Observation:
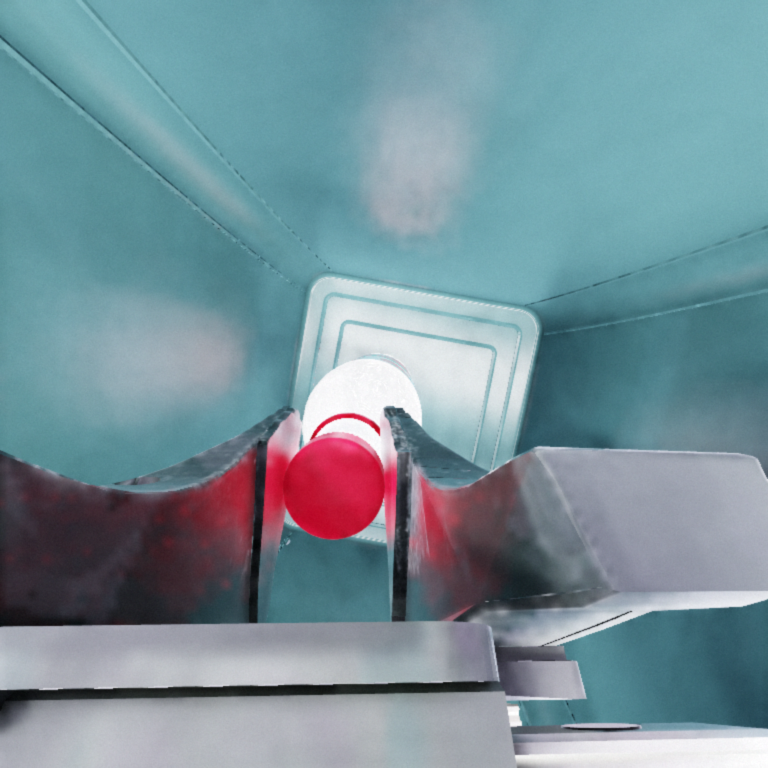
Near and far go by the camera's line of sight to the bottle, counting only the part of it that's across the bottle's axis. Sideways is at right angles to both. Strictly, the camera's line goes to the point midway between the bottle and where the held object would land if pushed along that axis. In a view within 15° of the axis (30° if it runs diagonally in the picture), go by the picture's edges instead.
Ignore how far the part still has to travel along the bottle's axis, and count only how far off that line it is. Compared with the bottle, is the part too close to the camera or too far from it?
Too far

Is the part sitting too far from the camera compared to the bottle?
Yes

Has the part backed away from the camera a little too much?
Yes

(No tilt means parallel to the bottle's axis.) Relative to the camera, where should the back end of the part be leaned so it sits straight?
Away from the camera

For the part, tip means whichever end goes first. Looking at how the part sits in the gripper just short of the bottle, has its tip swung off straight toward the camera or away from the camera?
Its tip has swung 7° away from the camera.
